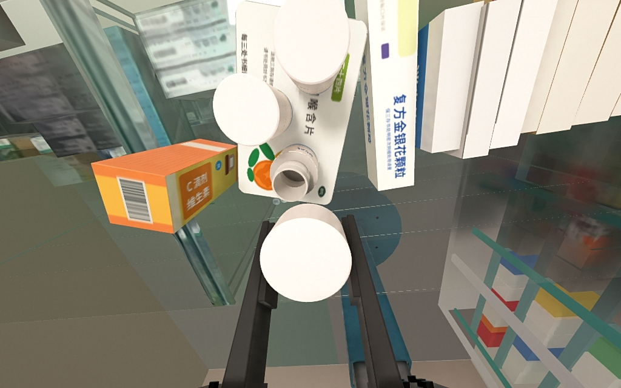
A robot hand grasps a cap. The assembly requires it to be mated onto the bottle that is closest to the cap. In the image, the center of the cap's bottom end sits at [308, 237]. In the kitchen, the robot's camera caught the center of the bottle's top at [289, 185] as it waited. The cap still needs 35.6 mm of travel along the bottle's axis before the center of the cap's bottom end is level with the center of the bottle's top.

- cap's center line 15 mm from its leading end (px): [306, 250]
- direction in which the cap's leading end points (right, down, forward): [0.05, -0.19, 0.98]
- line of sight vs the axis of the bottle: 23°
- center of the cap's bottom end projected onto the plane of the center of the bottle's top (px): [311, 207]
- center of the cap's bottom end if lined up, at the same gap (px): [280, 209]
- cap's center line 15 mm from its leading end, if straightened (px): [307, 256]

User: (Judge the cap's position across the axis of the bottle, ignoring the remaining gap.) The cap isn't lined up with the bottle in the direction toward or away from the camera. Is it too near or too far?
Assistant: Too far

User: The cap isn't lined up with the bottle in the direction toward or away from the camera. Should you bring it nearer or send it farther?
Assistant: Nearer

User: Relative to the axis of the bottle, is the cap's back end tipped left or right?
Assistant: left

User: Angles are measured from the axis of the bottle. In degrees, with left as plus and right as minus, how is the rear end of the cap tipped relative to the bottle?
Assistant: +4°

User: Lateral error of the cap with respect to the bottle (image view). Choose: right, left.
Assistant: Right

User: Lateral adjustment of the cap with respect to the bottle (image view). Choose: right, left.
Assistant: Left

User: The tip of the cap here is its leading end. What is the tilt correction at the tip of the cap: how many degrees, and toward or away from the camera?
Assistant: 13° toward the camera
